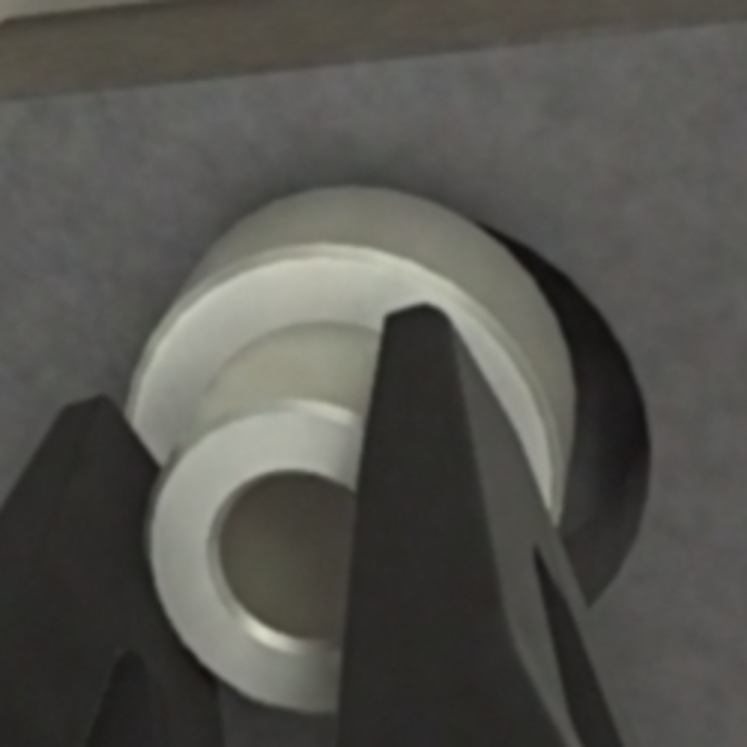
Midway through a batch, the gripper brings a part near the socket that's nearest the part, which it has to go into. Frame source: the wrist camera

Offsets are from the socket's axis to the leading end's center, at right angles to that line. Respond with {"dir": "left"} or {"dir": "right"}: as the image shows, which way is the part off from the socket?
{"dir": "left"}

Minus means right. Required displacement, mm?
-4.0 mm

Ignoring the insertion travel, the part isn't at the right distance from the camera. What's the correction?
Move it farther from the camera.
